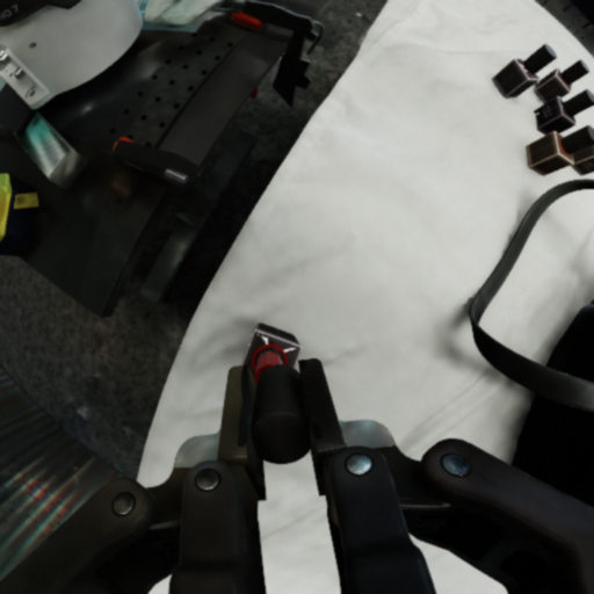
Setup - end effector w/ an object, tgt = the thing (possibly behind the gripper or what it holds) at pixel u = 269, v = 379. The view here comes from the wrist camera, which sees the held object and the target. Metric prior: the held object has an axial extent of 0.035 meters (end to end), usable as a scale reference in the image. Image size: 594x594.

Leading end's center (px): (280, 385)
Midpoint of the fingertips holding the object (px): (277, 385)
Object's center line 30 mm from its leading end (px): (280, 430)
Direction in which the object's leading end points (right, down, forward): [-0.06, -0.14, 0.99]
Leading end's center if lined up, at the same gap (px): (270, 389)
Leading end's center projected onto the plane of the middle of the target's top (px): (278, 375)

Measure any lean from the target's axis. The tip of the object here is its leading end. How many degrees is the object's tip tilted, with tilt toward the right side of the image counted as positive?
3.2°

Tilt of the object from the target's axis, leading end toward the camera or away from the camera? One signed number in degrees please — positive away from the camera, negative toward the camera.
-7.1

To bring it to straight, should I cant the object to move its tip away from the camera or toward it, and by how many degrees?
Tip away from the camera, 7.1°
